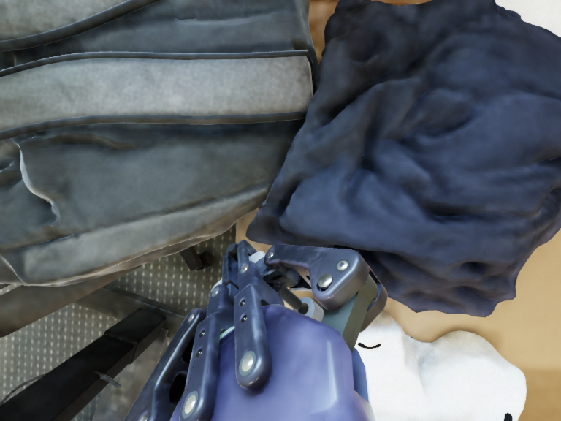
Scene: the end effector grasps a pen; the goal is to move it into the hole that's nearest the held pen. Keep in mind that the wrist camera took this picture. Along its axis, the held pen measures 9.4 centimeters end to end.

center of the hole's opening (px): x=303, y=309
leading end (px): x=298, y=305
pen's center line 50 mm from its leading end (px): x=266, y=278
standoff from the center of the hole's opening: 5.4 mm
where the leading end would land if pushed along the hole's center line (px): x=301, y=307
